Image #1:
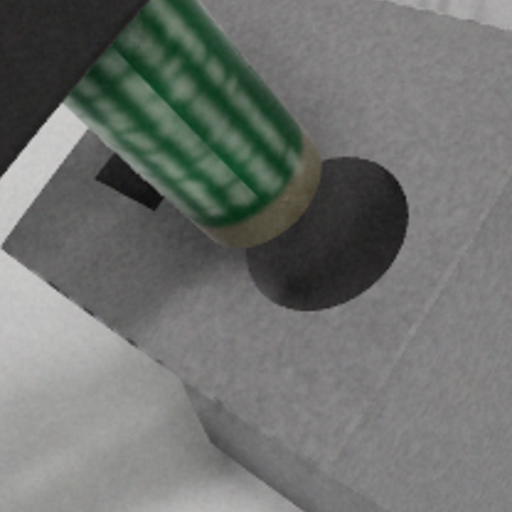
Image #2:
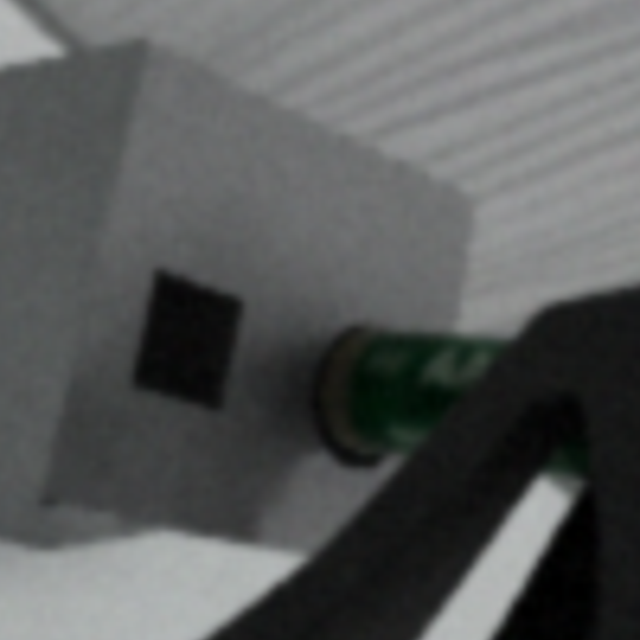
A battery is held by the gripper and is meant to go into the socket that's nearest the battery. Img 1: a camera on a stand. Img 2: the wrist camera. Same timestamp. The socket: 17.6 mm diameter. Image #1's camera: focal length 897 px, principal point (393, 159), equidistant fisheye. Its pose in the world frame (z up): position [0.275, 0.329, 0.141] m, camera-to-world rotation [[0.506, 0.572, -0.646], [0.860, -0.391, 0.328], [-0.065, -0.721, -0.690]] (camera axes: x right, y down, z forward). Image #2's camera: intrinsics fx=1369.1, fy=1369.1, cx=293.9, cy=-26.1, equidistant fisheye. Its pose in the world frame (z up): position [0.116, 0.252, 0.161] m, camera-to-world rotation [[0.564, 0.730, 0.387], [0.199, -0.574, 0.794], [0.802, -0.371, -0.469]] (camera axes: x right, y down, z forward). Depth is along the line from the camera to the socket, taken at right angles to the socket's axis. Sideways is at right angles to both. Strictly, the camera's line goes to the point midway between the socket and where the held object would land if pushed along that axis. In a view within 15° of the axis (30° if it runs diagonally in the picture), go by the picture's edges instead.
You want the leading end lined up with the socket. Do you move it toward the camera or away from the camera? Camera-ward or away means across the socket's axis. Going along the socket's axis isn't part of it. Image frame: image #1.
Toward
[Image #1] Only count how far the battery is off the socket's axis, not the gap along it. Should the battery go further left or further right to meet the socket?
right
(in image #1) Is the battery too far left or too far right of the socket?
left
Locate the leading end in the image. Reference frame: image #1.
(262, 189)
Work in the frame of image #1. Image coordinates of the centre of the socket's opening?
(324, 230)
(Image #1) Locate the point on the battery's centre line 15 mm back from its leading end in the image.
(178, 102)
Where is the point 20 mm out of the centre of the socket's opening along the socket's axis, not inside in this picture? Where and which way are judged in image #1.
(226, 112)
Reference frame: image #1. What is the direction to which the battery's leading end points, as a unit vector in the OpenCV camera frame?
[0.39, 0.53, 0.75]
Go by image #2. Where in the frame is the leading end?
(362, 389)
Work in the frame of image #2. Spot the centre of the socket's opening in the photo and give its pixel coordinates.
(365, 396)
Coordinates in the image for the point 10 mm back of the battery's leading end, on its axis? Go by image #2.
(427, 396)
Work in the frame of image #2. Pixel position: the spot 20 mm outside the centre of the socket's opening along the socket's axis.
(499, 405)
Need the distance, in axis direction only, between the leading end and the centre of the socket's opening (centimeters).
0.47
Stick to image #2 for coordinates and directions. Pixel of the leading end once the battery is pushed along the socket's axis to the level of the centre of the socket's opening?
(332, 387)
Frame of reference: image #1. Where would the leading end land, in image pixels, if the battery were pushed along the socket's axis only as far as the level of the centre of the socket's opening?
(283, 213)
